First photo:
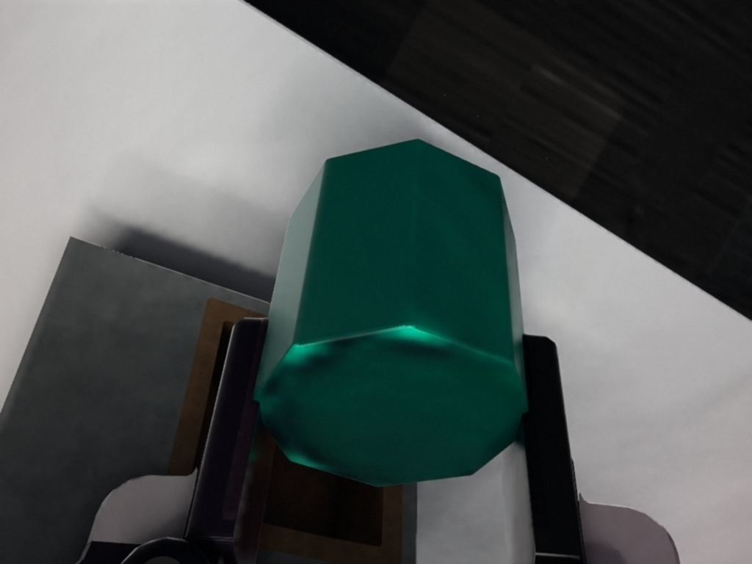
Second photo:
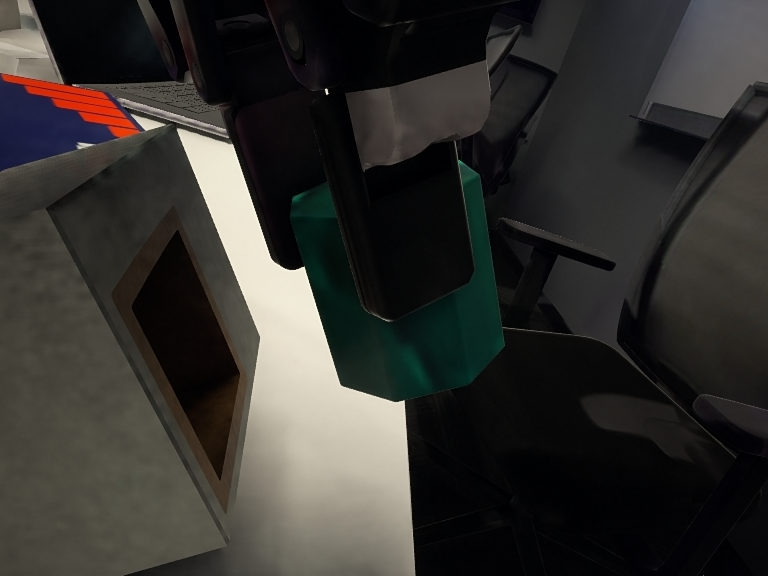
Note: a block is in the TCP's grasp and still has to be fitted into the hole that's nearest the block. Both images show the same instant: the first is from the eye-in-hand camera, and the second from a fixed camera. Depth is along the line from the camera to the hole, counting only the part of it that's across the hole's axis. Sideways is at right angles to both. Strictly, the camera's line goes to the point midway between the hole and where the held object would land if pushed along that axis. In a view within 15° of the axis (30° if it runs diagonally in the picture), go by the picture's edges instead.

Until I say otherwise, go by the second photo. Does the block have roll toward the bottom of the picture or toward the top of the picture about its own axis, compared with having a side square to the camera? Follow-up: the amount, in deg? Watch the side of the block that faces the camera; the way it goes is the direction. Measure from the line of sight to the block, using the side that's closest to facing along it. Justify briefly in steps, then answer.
Across its leading end, its midline runs from [289, 205] to [339, 369]
Square to the camera, that would run from [293, 203] to [339, 380]
So it's rolled about 22° toward the bottom of the picture
Final answer: 22° down
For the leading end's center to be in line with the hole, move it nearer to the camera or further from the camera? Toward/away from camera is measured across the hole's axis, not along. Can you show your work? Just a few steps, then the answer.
The second photo: leading end at [316, 292], hole at [197, 346]
The first photo: leading end at [345, 374], hole at [298, 429]
Let g be the gap along the axis, d the offset away from the second photo's camera, and s the offset downward in the second photo
s ≈ -4.3 mm
In the second photo it looks 26.6 mm out along the axis: 0.95 g + 0.32 d + 0.01 s = 26.6
In the first photo it looks -0.3 mm across the axis (right is positive): -1.0 d - 0.09 s = -0.3
Solving: g = 27.8 mm, d = 0.7 mm
Final answer: Nearer
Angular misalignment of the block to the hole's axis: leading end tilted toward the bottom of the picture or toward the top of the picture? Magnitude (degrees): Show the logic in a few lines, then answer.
Leading end at [316, 292]
30 mm back along its center line: [448, 258]
If it were straight, that would be at [448, 255]
The difference has a component of 3.1 px toward the bottom of the picture
At about 4.55 px/mm, that's 3.1 / 4.55 = 0.7 mm
Its tail end leans asin(0.7 / 30) = 1° that way, so its leading end points toward the top of the picture
Final answer: 1° up
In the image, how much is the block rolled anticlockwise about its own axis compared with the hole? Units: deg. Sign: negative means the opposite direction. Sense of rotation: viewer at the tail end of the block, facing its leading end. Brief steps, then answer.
Across its leading end, its midline runs from [289, 205] to [339, 369]
Matched to the hole, that would run from [289, 206] to [339, 367]
So it's rolled about 3° clockwise
Final answer: -3
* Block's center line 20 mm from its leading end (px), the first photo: [400, 310]
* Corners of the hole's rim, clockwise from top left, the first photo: [223, 318], [387, 371], [381, 551], [185, 504]
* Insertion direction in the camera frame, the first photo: [-0.46, 0.57, 0.69]
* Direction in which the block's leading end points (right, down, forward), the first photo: [-0.46, 0.58, 0.67]
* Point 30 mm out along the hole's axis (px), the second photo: [330, 308]
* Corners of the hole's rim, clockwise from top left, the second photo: [177, 228], [240, 374], [220, 482], [128, 303]
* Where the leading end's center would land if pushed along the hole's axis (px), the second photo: [193, 327]
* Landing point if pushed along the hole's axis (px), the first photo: [285, 442]
